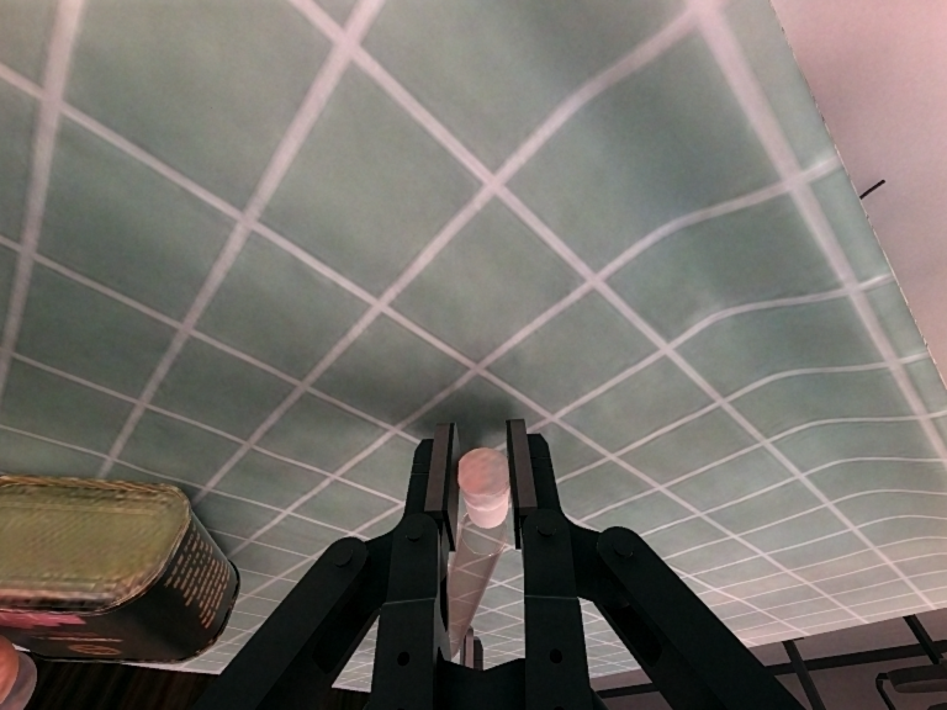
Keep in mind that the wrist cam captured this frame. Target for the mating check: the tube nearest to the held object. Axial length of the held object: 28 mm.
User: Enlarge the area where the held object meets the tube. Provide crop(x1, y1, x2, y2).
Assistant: crop(430, 430, 590, 590)
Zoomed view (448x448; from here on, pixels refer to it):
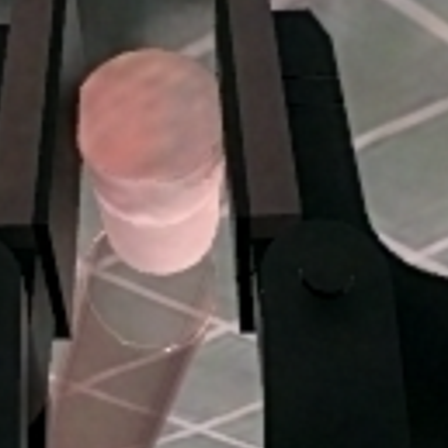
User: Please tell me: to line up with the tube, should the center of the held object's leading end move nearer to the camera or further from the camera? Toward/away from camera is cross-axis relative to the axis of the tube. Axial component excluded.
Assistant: Nearer
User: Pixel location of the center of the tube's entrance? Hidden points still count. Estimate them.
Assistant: (150, 278)
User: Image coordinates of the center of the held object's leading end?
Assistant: (161, 222)
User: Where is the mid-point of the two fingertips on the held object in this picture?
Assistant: (146, 62)
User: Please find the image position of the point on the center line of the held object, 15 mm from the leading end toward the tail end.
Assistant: (155, 166)
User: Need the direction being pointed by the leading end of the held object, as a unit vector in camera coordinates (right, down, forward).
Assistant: [0.08, 0.76, 0.65]
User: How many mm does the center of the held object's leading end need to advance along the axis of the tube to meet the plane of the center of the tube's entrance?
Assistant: 2.8 mm
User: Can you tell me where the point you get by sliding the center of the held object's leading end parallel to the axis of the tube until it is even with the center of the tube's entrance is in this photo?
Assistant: (158, 231)
